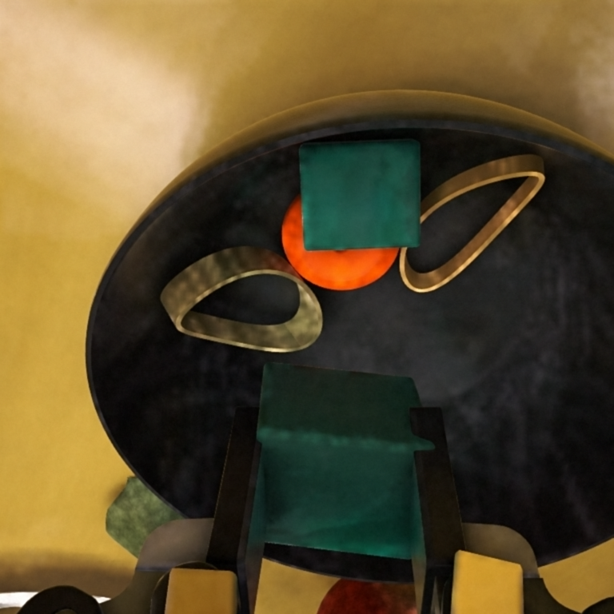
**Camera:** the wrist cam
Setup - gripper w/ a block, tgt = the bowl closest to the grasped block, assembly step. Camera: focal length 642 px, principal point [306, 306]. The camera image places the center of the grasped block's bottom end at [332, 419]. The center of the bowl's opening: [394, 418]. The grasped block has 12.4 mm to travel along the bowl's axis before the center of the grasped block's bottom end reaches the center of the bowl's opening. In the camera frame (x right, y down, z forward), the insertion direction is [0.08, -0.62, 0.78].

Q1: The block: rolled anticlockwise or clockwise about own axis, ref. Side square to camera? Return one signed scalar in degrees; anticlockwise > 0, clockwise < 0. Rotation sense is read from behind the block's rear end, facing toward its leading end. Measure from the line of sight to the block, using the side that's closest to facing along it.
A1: -1
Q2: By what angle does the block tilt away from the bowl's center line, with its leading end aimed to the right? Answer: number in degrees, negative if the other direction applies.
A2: 0
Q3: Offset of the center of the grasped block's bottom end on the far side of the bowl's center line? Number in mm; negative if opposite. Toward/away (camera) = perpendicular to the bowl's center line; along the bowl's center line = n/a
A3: -12.7
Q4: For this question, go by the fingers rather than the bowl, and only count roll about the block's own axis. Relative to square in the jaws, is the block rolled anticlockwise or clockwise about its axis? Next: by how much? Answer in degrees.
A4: Clockwise, 5 deg
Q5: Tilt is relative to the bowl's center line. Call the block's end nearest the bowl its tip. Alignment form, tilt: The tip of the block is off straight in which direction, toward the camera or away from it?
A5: The tip is off straight by 13° away from the camera.
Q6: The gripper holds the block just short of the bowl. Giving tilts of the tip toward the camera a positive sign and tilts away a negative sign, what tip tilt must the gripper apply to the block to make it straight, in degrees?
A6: +13°
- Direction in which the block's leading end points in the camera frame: [0.09, -0.42, 0.90]
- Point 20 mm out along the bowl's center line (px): [396, 479]
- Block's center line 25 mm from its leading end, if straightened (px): [326, 505]
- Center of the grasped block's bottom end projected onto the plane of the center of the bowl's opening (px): [335, 383]
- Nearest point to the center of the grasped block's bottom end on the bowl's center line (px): [395, 454]
